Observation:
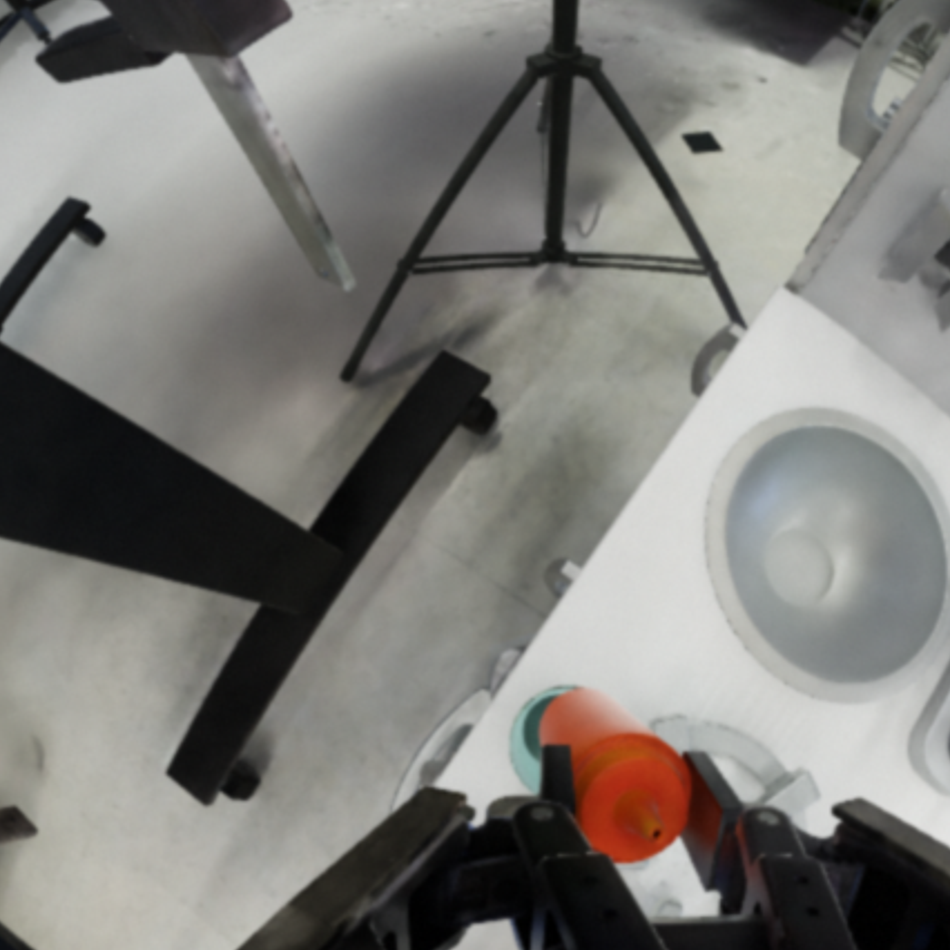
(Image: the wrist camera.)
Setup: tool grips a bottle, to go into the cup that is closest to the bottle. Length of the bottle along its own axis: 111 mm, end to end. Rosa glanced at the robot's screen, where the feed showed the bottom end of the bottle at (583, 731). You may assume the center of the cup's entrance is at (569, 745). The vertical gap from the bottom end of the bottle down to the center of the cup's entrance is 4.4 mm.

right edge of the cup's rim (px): (626, 745)
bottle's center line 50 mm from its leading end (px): (606, 766)
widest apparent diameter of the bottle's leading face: 89 px
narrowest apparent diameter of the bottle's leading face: 85 px
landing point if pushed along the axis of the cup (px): (582, 730)
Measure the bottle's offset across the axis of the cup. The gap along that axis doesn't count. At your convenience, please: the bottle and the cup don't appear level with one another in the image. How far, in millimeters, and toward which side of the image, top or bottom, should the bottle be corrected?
Toward the bottom, 6 mm
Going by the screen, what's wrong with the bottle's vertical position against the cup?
It's high
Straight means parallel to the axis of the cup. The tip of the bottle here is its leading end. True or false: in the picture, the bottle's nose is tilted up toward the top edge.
True
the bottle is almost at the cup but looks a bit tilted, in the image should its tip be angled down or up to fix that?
its tip should be angled down.
